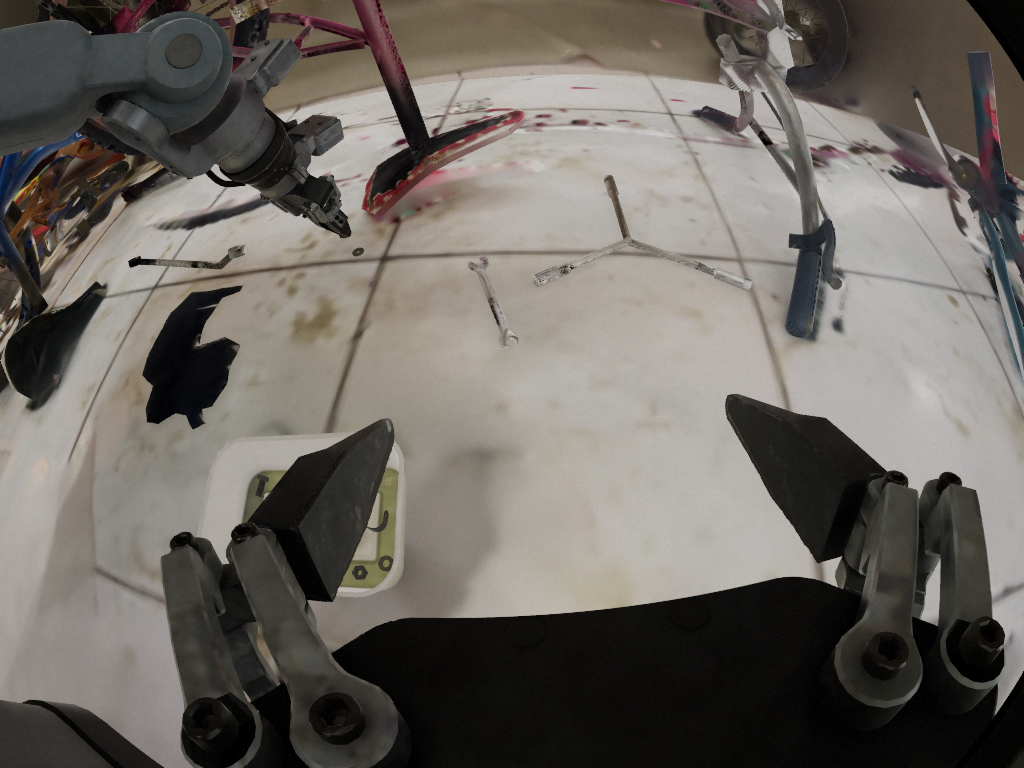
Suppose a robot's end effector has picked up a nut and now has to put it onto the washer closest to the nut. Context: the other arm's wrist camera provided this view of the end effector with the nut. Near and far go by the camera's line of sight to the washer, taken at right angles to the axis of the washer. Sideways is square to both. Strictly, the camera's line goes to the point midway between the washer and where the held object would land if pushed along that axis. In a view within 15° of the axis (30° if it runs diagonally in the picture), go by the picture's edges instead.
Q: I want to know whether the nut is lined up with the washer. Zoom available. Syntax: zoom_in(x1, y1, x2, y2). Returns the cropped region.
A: zoom_in(300, 190, 400, 290)
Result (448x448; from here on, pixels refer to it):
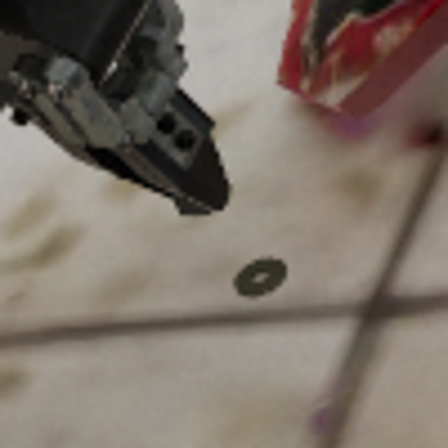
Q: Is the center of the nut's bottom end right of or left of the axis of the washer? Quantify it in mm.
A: Left, 6.8 mm
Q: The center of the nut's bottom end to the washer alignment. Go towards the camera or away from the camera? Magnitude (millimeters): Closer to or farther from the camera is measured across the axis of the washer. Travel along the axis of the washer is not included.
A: Unclear from this view: probably between 0.0 mm and 10.0 mm away. A closer look or another angle would help.
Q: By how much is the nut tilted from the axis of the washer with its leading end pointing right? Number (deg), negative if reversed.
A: -4
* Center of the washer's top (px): (259, 274)
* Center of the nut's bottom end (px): (202, 200)
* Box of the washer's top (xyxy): [233, 256, 285, 292]
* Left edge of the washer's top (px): (233, 286)
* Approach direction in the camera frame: [0.08, 0.54, 0.84]
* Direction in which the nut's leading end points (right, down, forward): [-0.02, 0.49, 0.87]
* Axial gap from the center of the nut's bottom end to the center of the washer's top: 34.0 mm
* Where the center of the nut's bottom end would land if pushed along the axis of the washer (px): (240, 290)
